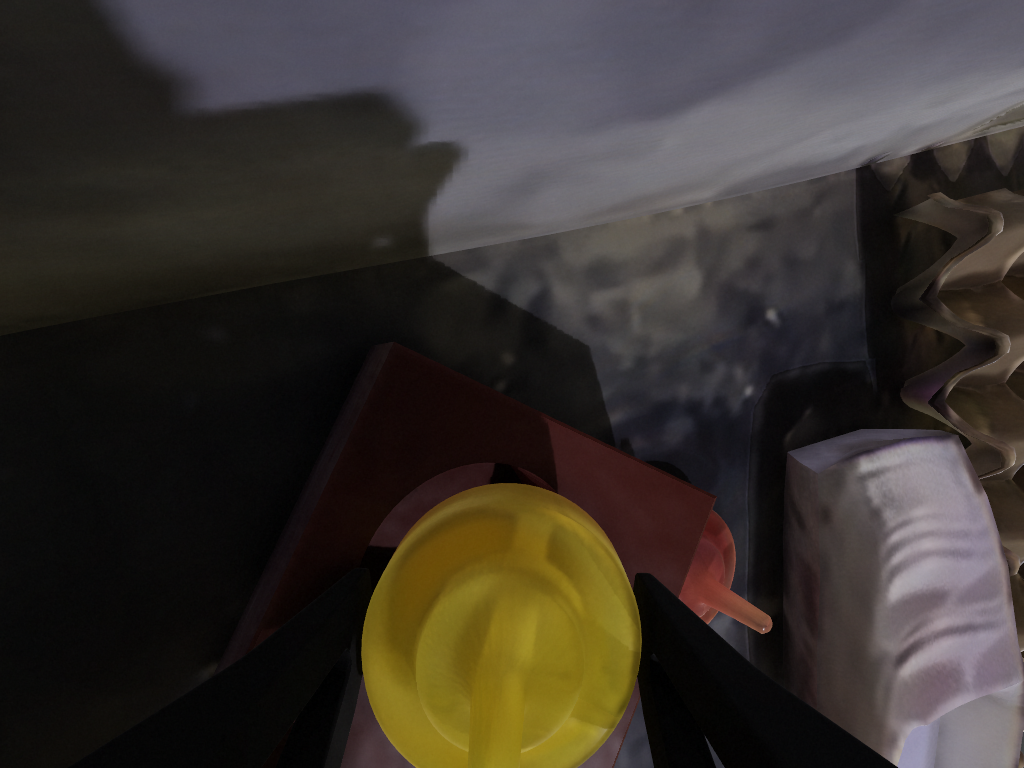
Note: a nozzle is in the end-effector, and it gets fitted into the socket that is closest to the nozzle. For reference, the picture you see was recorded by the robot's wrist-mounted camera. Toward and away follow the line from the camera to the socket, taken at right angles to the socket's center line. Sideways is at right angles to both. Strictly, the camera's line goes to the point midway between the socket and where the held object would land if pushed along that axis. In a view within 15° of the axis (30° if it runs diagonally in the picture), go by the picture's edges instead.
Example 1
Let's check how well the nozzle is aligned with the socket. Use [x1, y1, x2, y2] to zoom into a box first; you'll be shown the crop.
[170, 238, 700, 768]
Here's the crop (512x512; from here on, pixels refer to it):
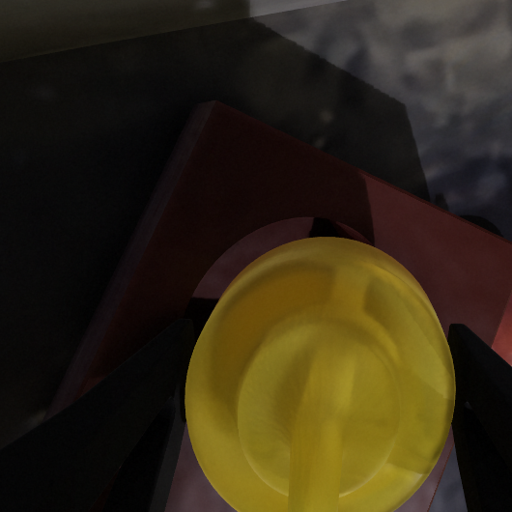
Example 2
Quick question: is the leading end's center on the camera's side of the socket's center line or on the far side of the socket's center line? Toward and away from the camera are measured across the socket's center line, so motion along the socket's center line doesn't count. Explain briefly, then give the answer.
Leading end at (322, 359), socket at (296, 334)
Gap along the axis ≈ 12.0 mm
Pushed straight in, it lands at (305, 335)
Its miss has a component of 6.4 px away from the camera
Scale that way ≈ 3.58 px/mm
Offset = 6.4 / 3.58 = 1.8 mm
=> far side
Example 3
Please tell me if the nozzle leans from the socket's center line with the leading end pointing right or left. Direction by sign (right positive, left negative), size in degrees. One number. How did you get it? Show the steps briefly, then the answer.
Leading end at (322, 359)
30 mm back along its center line: (317, 449)
If it were straight, that would be at (385, 446)
The difference has a component of 58.0 px left
At about 6.49 px/mm, that's 58.0 / 6.49 = 8.9 mm
Its rear end leans asin(8.9 / 30) = 17° that way, so its leading end points right
=> 17
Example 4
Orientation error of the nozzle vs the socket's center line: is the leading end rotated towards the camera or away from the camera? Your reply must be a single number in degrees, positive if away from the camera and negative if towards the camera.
14
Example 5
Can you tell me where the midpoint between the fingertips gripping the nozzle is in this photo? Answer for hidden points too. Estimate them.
(320, 343)
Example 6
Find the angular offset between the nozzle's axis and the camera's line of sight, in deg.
26
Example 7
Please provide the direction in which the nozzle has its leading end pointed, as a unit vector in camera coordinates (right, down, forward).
[0.01, -0.02, 1.00]
